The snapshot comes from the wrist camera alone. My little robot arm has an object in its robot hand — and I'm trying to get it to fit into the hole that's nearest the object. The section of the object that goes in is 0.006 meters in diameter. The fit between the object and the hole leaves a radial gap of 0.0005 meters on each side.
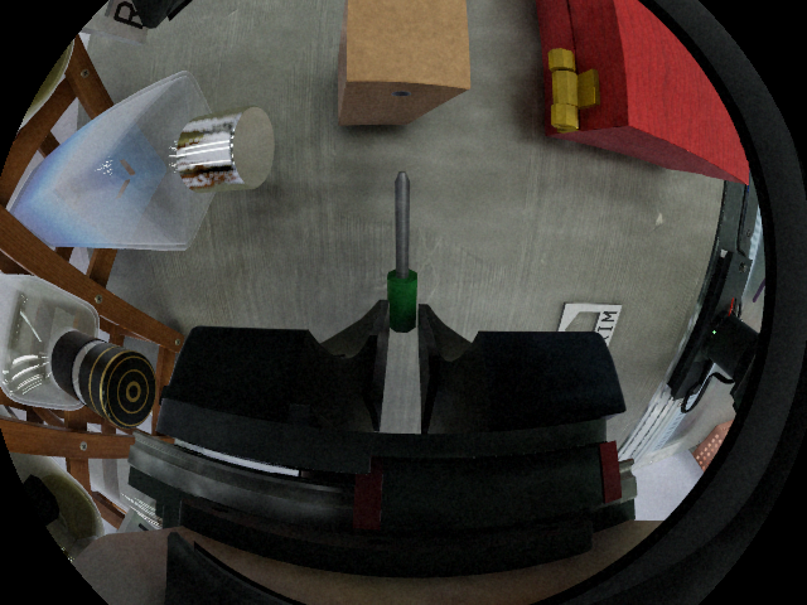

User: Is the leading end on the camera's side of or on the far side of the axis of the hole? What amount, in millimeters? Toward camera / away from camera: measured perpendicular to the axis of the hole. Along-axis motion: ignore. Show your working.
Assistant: Leading end at [402, 171], hole at [401, 93]
Gap along the axis ≈ 32.2 mm
Pushed straight in, it lands at [401, 94]
Its miss has a component of 0.2 px away from the camera
Scale that way ≈ 0.65 px/mm
Offset = 0.2 / 0.65 = 0.3 mm
=> far side, 0.3 mm

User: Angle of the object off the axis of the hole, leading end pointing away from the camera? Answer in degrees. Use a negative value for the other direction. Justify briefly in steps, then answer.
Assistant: If it were straight, the object would be seen about 89° from end-on
It's seen about 101° from end-on
Its back end leans 101 - 89 = 12° away from the camera, so its leading end points towards the camera
=> -12

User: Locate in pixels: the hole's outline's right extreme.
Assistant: [410, 93]

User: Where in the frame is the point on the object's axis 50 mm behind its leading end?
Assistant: [402, 278]

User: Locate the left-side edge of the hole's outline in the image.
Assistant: [392, 94]

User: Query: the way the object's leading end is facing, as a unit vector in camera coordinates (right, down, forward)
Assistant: [0.00, -0.80, -0.60]

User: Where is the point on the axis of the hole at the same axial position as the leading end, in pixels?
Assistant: [402, 171]
